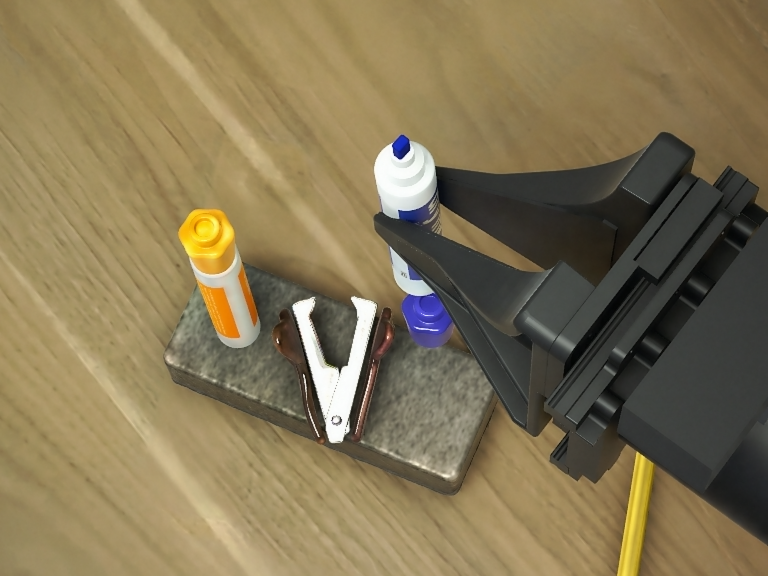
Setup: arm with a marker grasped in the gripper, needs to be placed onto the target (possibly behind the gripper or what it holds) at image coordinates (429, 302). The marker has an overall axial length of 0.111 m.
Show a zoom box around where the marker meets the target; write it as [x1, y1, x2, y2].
[370, 210, 500, 340]
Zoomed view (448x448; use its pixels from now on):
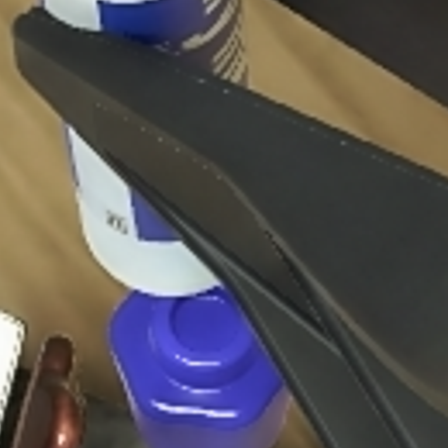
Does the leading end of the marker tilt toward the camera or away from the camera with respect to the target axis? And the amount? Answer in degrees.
Toward, 1°
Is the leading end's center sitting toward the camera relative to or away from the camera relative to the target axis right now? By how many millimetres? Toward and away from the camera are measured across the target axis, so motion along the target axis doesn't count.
Away, 1 mm
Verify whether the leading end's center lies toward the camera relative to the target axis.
No
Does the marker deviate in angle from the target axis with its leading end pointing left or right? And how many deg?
Right, 1°
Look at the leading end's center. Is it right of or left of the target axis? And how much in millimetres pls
Left, 2 mm
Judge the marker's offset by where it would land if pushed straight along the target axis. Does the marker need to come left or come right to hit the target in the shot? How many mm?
Right, 2 mm
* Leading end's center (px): [174, 209]
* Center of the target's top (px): [204, 317]
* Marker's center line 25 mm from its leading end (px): [160, 121]
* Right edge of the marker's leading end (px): [266, 202]
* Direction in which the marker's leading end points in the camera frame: [0.07, 0.32, 0.95]
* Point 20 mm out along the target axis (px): [200, 255]
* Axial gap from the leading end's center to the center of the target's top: 32 mm
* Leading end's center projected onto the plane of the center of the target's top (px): [181, 310]
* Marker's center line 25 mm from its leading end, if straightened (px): [167, 124]
